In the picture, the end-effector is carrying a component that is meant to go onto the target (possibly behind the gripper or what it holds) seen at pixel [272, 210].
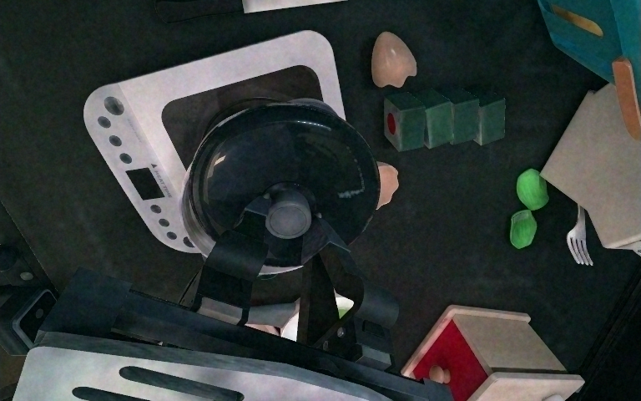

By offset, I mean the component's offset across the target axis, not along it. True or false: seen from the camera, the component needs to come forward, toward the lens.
False
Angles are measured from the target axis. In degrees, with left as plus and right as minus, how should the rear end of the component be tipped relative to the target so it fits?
-7°
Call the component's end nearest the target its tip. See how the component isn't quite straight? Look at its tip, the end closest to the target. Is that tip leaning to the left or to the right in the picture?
Right
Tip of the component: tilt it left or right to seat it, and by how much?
Left by 7°
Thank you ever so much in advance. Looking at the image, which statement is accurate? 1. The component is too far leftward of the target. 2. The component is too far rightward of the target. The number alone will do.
2
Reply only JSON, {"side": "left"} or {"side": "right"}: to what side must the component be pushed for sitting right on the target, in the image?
{"side": "left"}
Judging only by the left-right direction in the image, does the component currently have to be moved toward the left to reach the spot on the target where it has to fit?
Yes
